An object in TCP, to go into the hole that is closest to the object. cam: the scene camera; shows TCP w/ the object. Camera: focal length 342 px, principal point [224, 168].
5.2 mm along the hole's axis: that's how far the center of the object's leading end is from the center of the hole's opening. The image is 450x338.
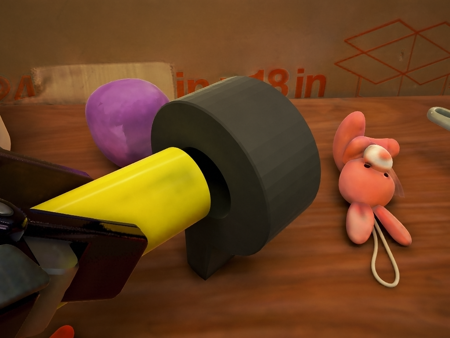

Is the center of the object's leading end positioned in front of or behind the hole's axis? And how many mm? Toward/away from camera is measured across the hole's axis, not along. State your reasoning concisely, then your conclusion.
Leading end at [185, 183], hole at [201, 183]
Gap along the axis ≈ 5.2 mm
Pushed straight in, it lands at [195, 177]
Its miss has a component of 1.8 px away from the viewer
Scale that way ≈ 1.28 px/mm
Offset = 1.8 / 1.28 = 1.4 mm
=> 1.4 mm behind
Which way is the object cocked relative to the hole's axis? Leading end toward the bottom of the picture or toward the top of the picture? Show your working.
Leading end at [185, 183]
20 mm back along its center line: [140, 206]
If it were straight, that would be at [141, 209]
The difference has a component of 3.1 px toward the top of the picture
At about 2.87 px/mm, that's 3.1 / 2.87 = 1.1 mm
Its back end leans asin(1.1 / 20) = 3° that way, so its leading end points toward the bottom of the picture
=> down
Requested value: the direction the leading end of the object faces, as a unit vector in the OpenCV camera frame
[0.72, -0.39, 0.57]
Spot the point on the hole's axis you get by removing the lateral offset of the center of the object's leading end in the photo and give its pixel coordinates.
[191, 190]
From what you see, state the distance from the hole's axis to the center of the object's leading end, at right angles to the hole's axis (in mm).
3.8
